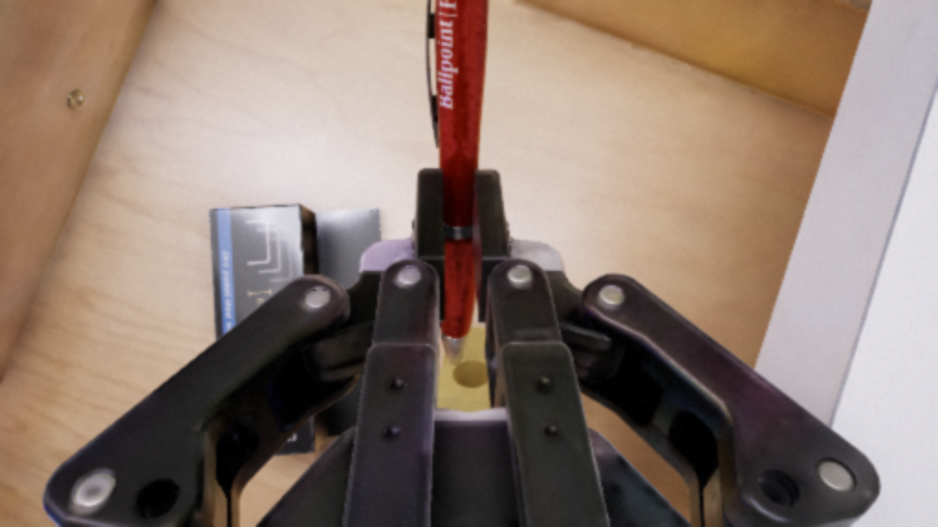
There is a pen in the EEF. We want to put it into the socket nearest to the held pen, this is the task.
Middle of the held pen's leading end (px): (455, 362)
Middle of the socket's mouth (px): (471, 373)
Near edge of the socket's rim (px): (472, 387)
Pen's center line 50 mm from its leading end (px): (457, 236)
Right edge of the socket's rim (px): (491, 374)
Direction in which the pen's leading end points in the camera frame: [-0.03, 0.83, 0.56]
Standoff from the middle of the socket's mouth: 8 mm
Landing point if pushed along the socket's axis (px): (455, 379)
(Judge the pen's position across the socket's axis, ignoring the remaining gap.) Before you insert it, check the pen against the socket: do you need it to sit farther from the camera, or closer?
Farther
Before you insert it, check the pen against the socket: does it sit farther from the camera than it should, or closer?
Closer
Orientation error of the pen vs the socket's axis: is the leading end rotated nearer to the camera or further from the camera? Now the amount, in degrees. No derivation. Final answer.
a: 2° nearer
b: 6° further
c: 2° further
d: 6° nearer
c
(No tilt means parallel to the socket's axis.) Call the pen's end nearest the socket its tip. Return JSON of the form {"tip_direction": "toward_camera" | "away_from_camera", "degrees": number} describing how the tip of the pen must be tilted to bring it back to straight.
{"tip_direction": "toward_camera", "degrees": 2}
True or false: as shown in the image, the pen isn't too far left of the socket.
False
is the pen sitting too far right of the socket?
no
